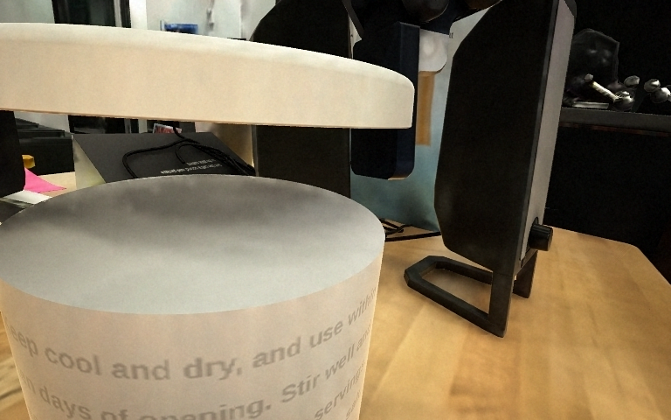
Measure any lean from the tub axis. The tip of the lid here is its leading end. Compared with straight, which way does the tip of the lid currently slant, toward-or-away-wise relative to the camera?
Toward the camera
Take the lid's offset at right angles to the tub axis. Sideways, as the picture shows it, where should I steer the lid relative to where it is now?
Further left
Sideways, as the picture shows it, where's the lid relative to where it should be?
Too far right
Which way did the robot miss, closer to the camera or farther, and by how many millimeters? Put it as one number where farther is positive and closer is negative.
+5 mm
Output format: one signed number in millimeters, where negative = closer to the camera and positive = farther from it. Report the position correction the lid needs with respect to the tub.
-5
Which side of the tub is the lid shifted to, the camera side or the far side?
The far side, 5 mm.
